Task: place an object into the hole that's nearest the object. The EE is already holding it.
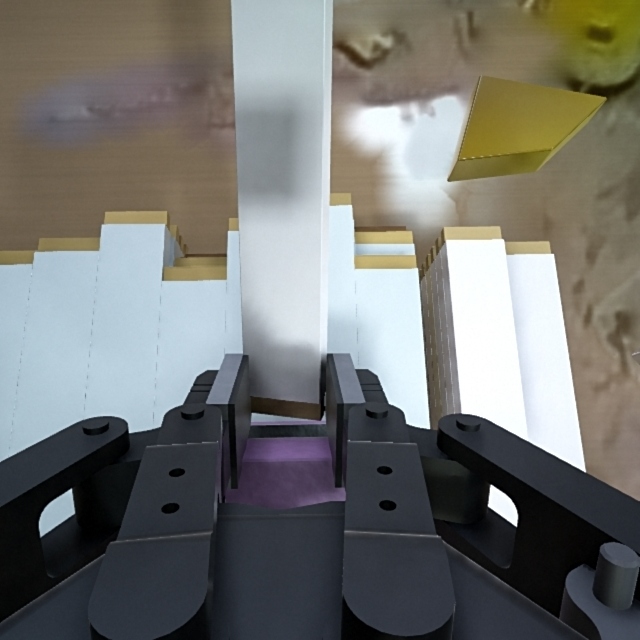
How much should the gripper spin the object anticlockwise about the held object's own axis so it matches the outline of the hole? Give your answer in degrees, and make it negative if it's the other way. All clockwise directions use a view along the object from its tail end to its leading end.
+14
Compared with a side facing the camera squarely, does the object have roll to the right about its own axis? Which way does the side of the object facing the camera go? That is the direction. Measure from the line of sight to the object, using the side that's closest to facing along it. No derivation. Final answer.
No
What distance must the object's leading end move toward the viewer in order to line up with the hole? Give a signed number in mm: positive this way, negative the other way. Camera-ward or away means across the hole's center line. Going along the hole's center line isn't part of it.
0
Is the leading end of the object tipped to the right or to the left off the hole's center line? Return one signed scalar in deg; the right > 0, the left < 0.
0
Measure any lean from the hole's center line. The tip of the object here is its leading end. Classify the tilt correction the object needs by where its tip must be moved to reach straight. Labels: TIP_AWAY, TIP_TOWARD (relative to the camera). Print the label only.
TIP_TOWARD
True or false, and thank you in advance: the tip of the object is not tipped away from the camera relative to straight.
False
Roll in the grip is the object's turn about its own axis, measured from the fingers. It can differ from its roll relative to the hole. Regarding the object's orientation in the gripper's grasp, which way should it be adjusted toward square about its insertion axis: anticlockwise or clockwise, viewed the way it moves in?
Anticlockwise
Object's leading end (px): (285, 413)
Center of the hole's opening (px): (286, 430)
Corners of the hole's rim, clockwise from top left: (245, 425), (329, 423), (331, 436), (240, 438)
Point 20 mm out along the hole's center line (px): (285, 364)
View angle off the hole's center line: 73 degrees
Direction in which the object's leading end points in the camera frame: [-0.01, 0.95, 0.31]
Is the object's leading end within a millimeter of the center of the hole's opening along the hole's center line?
No
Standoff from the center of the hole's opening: 5 mm
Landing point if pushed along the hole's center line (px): (286, 431)
